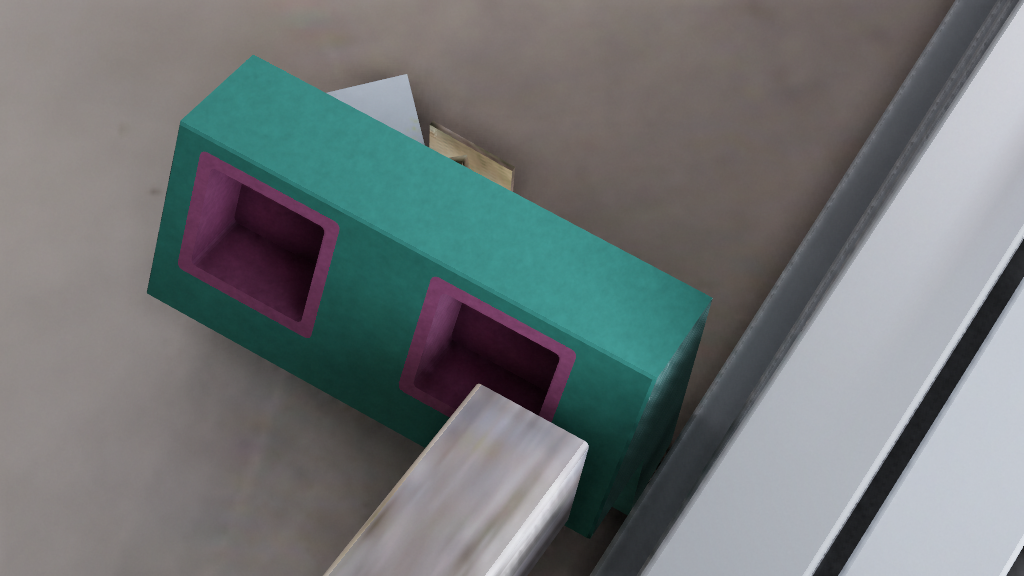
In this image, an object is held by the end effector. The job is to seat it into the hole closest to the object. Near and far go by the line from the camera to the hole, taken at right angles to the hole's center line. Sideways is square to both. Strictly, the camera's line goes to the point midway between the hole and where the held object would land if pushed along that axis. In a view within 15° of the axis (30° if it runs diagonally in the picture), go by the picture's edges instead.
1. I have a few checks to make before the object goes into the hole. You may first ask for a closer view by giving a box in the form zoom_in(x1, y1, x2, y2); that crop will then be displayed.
zoom_in(420, 126, 870, 576)
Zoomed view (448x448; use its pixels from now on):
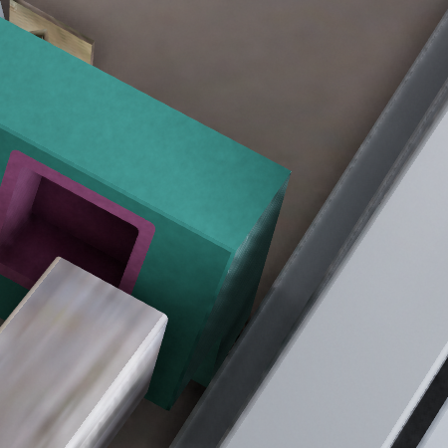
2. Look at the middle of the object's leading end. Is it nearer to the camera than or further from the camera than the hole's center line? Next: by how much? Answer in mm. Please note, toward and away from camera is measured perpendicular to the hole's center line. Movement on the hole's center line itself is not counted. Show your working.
Leading end at (102, 325), hole at (64, 244)
Gap along the axis ≈ 9.4 mm
Pushed straight in, it lands at (125, 294)
Its miss has a component of 3.1 px further from the camera
Scale that way ≈ 3.97 px/mm
Offset = 3.1 / 3.97 = 0.8 mm
Answer: Further, 0.8 mm
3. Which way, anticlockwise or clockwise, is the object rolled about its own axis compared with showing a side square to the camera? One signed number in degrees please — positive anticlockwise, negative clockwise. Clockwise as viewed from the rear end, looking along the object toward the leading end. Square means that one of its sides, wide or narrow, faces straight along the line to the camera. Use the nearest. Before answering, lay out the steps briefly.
Across its leading end, its midline runs from (47, 295) to (157, 356)
Square to the camera, that would run from (51, 286) to (153, 365)
So it's rolled about 14° anticlockwise
Answer: 14
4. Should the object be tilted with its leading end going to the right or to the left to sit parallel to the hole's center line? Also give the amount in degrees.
Left, 1°
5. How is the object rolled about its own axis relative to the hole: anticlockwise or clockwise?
Anticlockwise
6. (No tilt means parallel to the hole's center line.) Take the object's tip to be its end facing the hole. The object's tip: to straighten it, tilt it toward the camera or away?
Away, by 7°.
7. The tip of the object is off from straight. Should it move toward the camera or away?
away
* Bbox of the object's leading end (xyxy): [38, 254, 169, 395]
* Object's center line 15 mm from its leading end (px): (58, 383)
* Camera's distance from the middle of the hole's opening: 41.4 cm
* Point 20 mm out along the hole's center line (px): (11, 310)
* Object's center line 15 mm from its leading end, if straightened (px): (63, 378)
